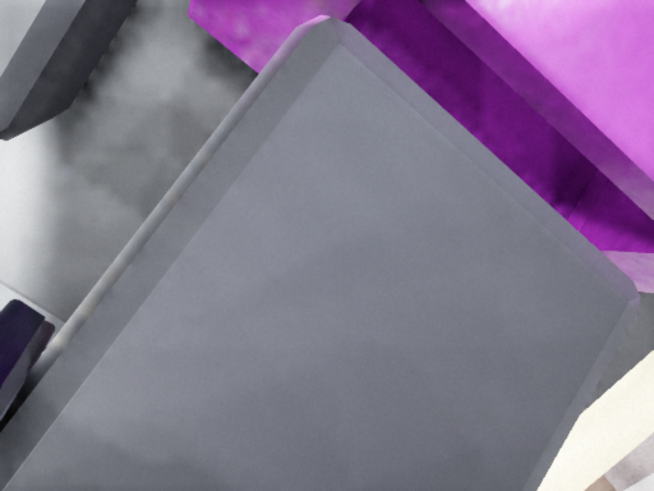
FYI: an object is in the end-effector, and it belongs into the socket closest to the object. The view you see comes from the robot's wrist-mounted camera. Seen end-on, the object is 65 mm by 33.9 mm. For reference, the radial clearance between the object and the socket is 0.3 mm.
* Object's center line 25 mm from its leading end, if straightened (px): (365, 298)
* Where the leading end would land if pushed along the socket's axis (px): (486, 116)
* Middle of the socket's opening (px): (490, 142)
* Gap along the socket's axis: 0.0106 m
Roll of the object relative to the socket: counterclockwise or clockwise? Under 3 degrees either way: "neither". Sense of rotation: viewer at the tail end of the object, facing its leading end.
neither
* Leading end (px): (451, 168)
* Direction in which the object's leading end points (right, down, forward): [0.56, -0.80, 0.19]
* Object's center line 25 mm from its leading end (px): (365, 296)
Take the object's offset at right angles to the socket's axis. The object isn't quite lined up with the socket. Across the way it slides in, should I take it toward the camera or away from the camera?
away
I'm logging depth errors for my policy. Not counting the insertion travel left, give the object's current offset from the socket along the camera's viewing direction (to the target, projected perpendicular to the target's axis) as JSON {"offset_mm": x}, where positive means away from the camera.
{"offset_mm": -7.8}
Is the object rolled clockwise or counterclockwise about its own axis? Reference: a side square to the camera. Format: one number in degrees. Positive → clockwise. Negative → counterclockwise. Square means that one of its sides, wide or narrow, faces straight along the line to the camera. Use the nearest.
21
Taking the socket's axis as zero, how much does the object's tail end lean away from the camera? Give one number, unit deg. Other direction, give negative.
-3
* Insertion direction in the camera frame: [0.56, -0.82, 0.14]
